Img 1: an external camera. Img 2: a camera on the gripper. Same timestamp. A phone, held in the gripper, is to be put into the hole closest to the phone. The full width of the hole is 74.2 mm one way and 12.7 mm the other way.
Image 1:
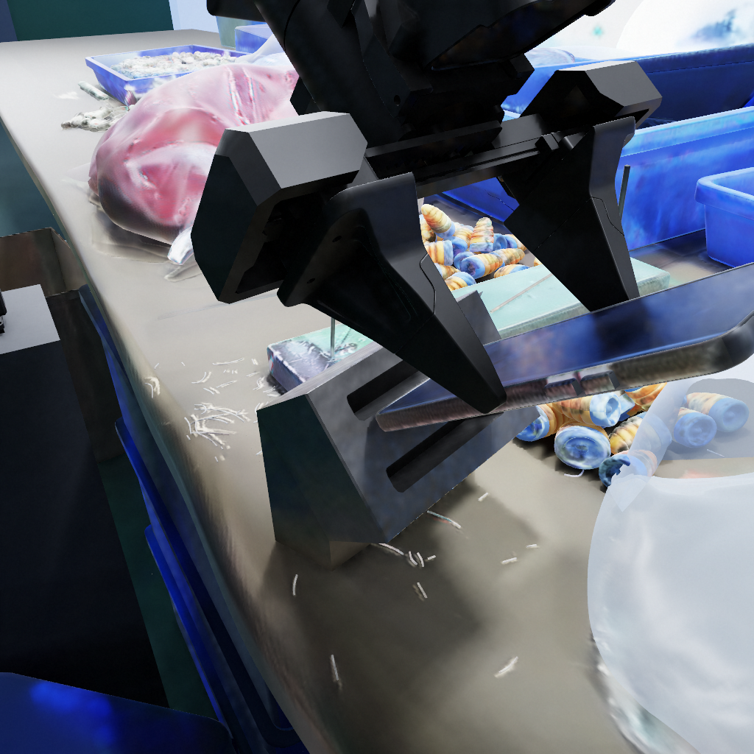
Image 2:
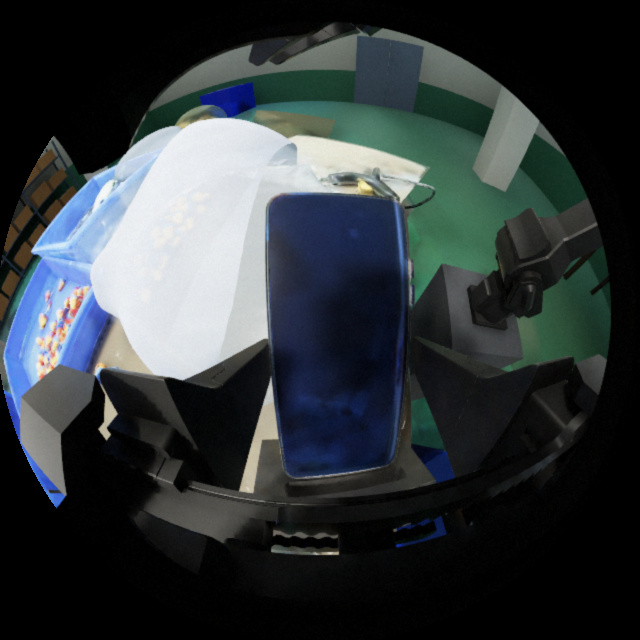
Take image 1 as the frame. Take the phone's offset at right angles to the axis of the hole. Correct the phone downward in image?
No

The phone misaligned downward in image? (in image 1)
Yes

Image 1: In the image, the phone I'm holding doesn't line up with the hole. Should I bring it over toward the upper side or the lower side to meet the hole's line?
upper

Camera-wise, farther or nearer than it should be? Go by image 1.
Farther

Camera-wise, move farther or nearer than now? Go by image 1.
Nearer
